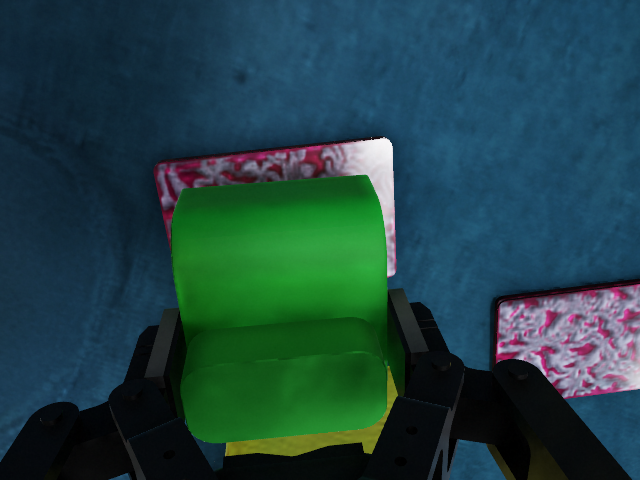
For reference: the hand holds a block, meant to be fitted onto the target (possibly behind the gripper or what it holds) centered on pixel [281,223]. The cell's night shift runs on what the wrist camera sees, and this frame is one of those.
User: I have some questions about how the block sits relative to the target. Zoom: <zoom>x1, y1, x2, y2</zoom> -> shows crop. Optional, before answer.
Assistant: <zoom>70, 50, 450, 430</zoom>
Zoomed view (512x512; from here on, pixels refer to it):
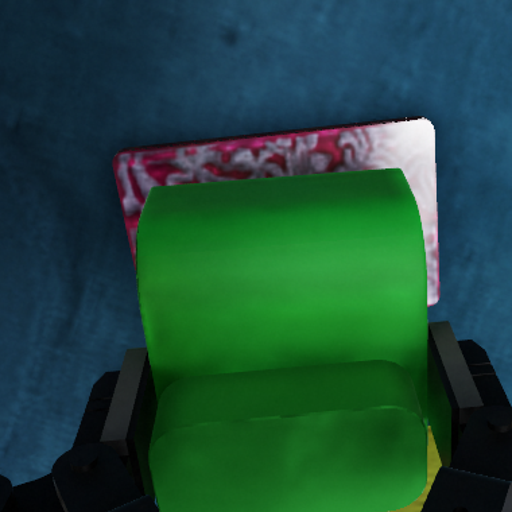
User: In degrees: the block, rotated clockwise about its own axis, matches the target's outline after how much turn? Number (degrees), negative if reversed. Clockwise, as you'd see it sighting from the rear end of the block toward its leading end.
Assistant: -1.6
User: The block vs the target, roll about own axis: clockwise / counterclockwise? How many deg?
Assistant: 1.6 deg clockwise
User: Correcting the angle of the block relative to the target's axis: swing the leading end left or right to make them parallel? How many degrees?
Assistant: 0.4 deg left
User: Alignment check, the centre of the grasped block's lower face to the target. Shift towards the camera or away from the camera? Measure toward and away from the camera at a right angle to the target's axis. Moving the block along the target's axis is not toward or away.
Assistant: towards
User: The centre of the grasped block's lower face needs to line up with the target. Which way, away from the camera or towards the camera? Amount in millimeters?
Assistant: 6.7 mm towards
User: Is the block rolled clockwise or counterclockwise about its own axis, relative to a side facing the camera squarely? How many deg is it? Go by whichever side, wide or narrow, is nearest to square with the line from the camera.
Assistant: 2.0 deg counterclockwise
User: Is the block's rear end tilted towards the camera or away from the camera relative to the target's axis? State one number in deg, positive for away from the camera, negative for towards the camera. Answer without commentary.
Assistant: 0.9
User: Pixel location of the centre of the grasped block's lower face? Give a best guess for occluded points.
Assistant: (286, 284)
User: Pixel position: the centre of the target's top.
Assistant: (285, 233)
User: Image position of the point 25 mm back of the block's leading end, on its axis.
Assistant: (289, 333)
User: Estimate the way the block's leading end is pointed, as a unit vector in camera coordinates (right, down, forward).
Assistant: [-0.08, -0.43, 0.90]
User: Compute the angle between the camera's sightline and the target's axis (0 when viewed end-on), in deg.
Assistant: 23.0
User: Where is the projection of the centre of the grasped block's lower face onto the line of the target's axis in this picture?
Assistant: (287, 262)
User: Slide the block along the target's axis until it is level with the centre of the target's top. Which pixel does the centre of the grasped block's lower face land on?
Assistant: (284, 255)
